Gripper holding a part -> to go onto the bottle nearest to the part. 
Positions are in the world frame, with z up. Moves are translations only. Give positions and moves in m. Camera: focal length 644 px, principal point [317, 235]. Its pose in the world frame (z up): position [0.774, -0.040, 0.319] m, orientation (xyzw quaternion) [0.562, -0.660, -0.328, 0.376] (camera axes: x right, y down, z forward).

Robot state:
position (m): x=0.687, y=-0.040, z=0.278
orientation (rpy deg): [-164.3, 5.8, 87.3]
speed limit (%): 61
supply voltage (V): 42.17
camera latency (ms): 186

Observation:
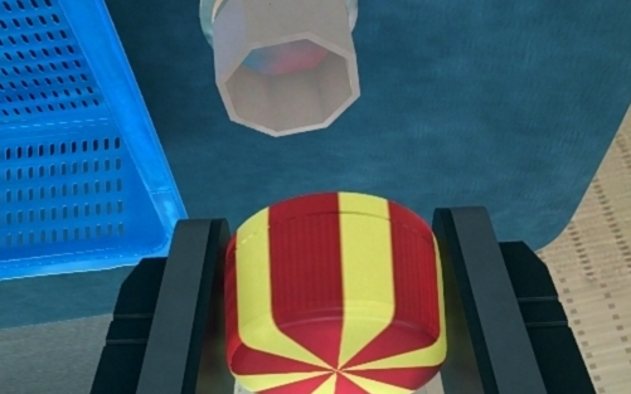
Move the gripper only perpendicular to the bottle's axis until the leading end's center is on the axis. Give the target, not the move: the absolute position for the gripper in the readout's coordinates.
x=0.687, y=-0.038, z=0.278
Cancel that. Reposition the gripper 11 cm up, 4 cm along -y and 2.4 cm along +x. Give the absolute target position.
x=0.711, y=-0.080, z=0.388
